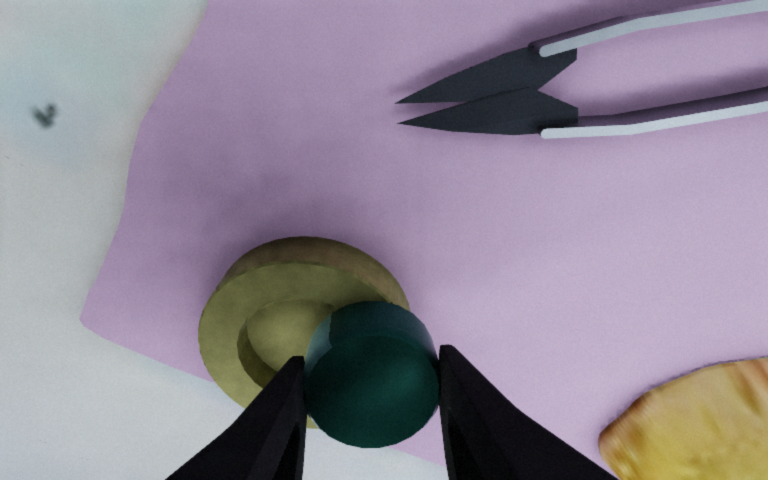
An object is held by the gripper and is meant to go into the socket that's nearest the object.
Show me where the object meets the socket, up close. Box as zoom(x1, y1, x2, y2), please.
zoom(140, 10, 610, 480)
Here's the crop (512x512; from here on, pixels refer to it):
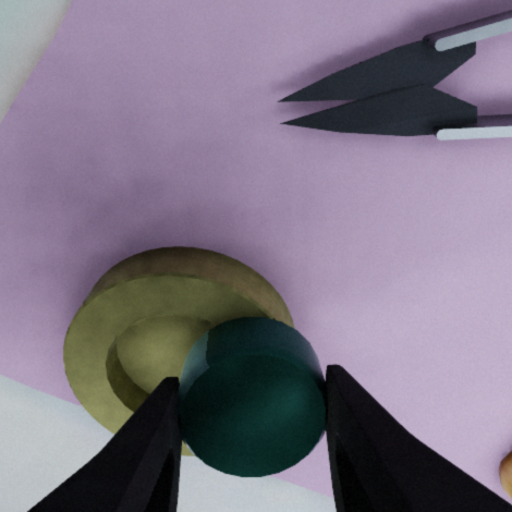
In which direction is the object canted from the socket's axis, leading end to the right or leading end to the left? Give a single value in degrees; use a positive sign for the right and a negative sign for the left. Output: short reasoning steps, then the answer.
Leading end at (251, 380)
10 mm back along its center line: (252, 404)
If it were straight, that would be at (249, 410)
The difference has a component of 2.5 px to the right
At about 4.43 px/mm, that's 2.5 / 4.43 = 0.6 mm
Its back end leans asin(0.6 / 10) = 3° that way, so its leading end points to the left
So: -3
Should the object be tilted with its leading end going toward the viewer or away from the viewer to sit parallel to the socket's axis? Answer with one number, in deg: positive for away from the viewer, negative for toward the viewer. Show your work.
If it were straight, the object would be seen about 42° from end-on
It's seen about 32° from end-on
Its back end leans 42 - 32 = 10° toward the viewer, so its leading end points away from the viewer
So: -10
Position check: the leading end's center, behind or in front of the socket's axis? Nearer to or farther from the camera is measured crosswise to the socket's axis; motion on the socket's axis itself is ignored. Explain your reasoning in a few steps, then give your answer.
Leading end at (251, 380), socket at (179, 375)
Gap along the axis ≈ 4.0 mm
Pushed straight in, it lands at (252, 369)
Its miss has a component of 18.4 px toward the viewer
Scale that way ≈ 3.06 px/mm
Offset = 18.4 / 3.06 = 6.0 mm
So: In front
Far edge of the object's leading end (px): (240, 438)
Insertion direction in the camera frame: [0.04, -0.46, 0.89]
